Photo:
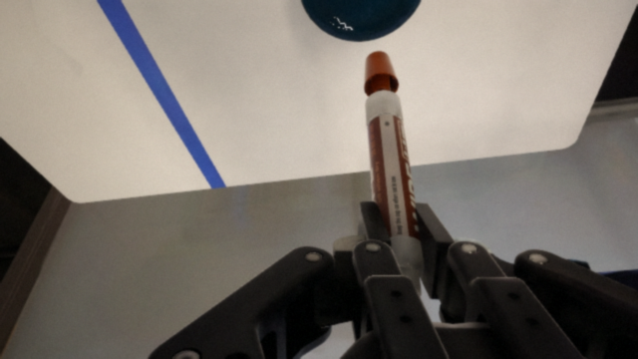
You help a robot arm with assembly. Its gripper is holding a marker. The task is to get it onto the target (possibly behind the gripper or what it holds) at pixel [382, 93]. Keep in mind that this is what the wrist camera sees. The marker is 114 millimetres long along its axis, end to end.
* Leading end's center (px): [382, 103]
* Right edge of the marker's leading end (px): [400, 100]
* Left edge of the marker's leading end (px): [365, 106]
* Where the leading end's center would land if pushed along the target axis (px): [380, 87]
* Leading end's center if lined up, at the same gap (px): [384, 109]
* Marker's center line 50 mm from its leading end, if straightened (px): [393, 180]

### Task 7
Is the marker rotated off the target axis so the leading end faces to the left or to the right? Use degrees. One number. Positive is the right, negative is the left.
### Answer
1.2

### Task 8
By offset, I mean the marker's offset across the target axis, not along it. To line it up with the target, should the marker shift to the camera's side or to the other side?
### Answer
the other side

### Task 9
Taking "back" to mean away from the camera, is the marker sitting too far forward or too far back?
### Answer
too far forward
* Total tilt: 2.0°
